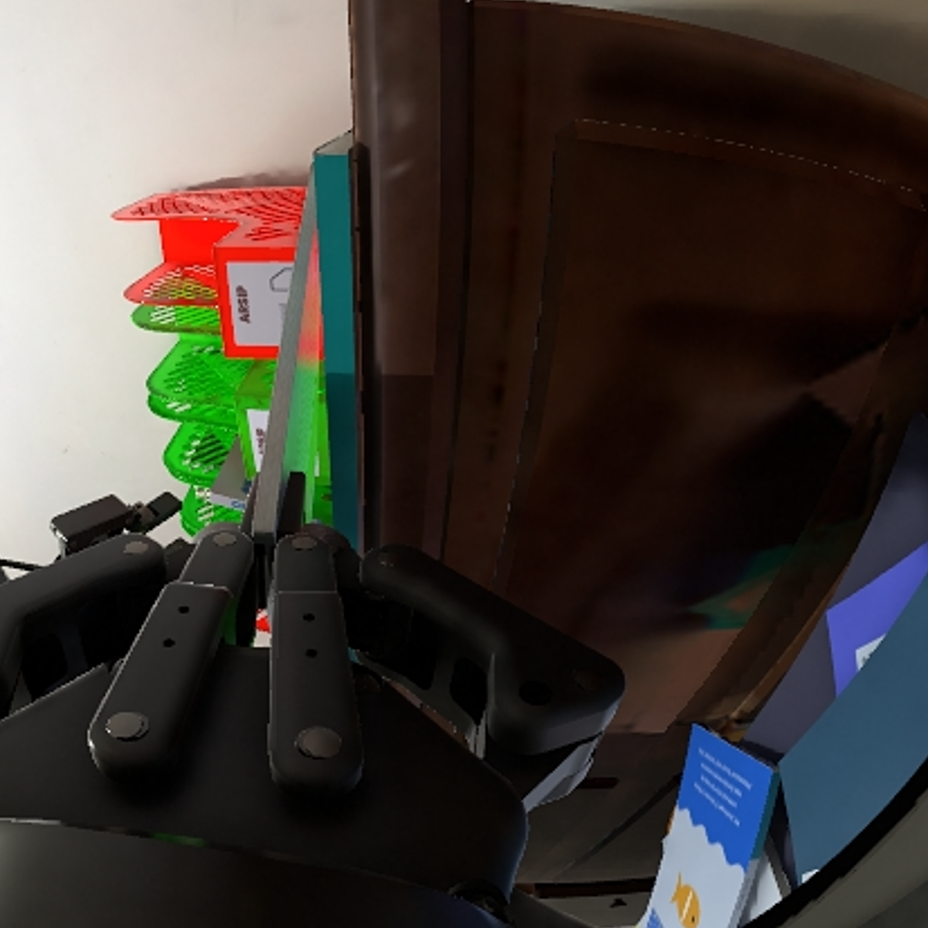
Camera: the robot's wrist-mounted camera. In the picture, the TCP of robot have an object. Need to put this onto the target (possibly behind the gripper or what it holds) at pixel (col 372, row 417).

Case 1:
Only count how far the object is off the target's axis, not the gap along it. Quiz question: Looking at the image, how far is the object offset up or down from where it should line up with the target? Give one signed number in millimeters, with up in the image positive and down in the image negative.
-27.2 mm

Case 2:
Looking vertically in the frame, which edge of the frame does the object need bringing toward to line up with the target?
The top edge

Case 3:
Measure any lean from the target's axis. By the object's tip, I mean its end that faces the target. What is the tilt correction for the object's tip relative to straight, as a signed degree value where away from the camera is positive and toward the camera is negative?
-10°

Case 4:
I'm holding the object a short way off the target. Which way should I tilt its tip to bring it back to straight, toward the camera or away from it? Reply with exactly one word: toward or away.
toward
